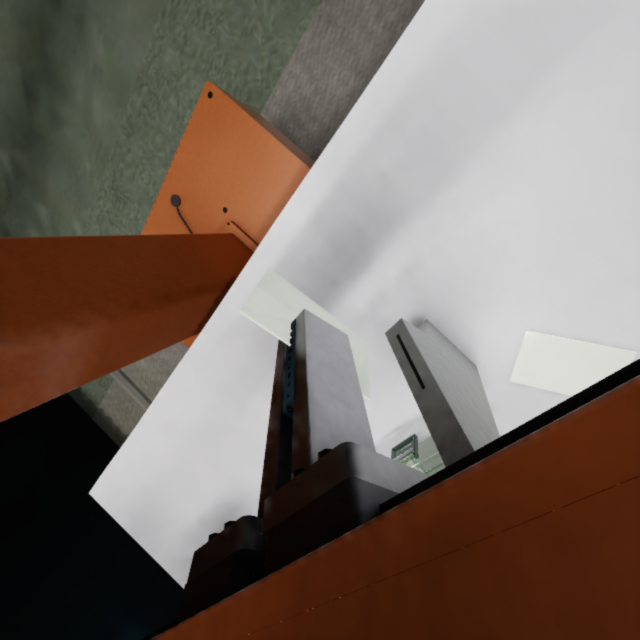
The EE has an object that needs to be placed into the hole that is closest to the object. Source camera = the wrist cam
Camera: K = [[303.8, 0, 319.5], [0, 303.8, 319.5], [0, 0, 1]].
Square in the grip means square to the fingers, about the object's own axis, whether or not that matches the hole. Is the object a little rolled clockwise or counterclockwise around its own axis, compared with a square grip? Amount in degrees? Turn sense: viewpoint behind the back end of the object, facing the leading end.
2 deg clockwise
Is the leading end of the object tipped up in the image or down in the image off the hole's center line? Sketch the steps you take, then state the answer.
Leading end at [368, 368]
50 mm back along its center line: [280, 304]
If it were straight, that would be at [276, 322]
The difference has a component of 17.3 px up in the image
At about 2.49 px/mm, that's 17.3 / 2.49 = 6.9 mm
Its back end leans asin(6.9 / 50) = 8° that way, so its leading end points down in the image
=> Down
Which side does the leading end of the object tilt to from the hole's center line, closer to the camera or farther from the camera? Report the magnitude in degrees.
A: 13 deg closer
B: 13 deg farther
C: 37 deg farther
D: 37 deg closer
A
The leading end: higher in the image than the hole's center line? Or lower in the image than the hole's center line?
Lower
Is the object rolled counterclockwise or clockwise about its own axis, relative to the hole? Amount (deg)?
3 deg clockwise
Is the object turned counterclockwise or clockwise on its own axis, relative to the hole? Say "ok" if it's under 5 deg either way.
ok
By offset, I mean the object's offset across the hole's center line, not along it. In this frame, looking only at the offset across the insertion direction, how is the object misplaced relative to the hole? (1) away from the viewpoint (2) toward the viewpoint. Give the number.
2
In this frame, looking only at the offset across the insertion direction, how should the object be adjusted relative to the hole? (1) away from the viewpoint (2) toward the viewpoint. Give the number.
1
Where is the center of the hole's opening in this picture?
[409, 359]
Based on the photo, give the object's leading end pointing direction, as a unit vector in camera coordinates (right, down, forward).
[0.78, 0.58, 0.24]
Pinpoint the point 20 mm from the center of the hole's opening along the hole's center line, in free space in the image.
[384, 345]
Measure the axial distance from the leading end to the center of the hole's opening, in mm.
32.9
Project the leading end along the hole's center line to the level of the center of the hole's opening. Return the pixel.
[414, 391]
